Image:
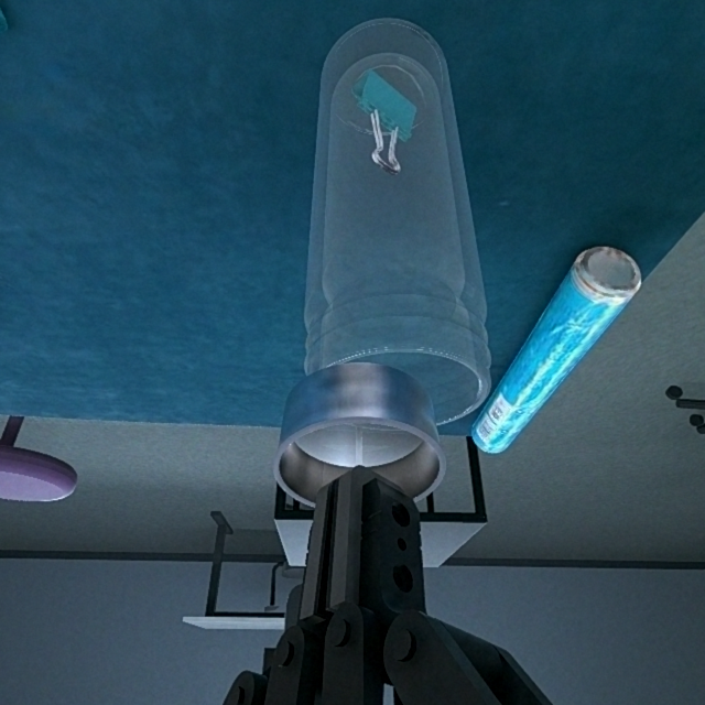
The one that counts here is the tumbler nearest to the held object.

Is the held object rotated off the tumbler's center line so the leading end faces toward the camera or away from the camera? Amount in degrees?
away, 13.3 degrees
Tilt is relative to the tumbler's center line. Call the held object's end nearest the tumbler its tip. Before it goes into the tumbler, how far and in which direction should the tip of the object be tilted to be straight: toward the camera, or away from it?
13.3° toward the camera
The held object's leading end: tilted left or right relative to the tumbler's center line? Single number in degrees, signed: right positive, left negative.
-1.2
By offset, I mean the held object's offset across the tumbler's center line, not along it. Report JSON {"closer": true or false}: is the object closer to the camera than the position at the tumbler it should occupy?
{"closer": true}
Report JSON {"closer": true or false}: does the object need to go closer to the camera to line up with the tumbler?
{"closer": false}
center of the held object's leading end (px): (358, 413)
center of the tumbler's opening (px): (397, 395)
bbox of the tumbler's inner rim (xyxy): [317, 353, 479, 428]
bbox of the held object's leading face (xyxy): [284, 362, 432, 454]
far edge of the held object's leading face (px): (361, 455)
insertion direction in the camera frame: [0.01, -0.85, 0.53]
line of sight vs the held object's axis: 51.6 degrees
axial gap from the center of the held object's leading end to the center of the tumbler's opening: 8.2 mm
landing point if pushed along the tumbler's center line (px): (358, 390)
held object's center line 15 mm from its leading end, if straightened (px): (358, 458)
